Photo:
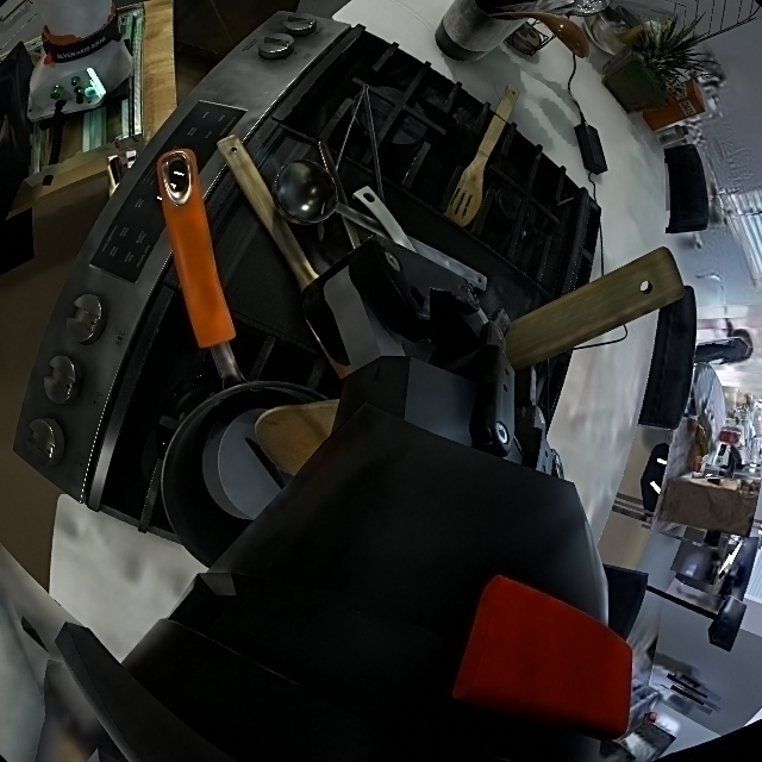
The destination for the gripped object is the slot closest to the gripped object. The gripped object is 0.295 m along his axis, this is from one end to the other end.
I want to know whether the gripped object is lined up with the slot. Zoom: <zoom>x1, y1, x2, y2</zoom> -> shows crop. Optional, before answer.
<zoom>220, 340, 390, 510</zoom>
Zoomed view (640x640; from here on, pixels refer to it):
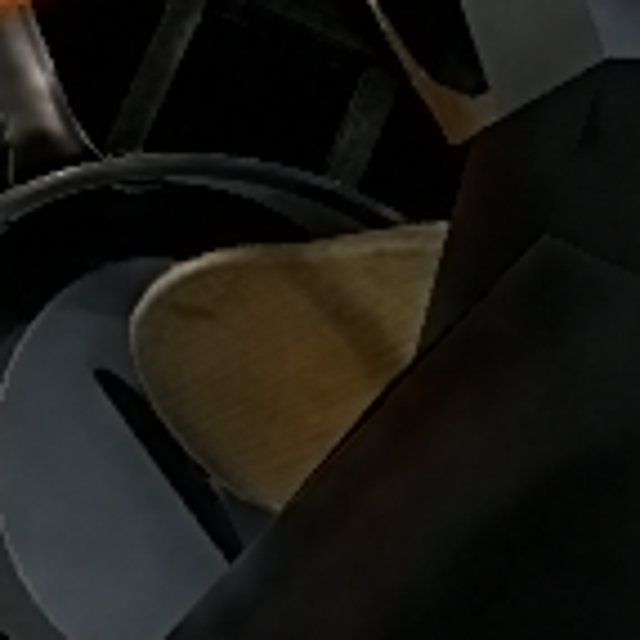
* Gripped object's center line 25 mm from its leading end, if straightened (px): (251, 421)
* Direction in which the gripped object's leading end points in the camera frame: [-0.75, 0.36, 0.55]
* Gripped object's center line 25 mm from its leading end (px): (246, 405)
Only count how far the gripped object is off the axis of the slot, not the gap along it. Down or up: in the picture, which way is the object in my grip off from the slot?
up
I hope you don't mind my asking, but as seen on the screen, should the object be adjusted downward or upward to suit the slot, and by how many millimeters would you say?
Downward, 7.8 mm
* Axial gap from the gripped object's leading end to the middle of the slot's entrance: 5.3 mm
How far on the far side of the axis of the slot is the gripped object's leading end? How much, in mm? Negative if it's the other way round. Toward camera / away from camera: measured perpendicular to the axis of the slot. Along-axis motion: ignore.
-2.1
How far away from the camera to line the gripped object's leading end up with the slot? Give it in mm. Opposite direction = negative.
+2.1
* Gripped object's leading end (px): (181, 432)
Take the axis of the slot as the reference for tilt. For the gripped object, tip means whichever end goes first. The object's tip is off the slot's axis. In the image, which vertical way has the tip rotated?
Down
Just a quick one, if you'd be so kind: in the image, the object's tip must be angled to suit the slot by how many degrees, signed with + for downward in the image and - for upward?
-8°
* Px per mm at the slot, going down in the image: 4.6
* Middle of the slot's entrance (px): (180, 469)
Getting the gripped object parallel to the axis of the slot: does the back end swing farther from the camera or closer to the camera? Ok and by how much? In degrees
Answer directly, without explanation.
1° farther
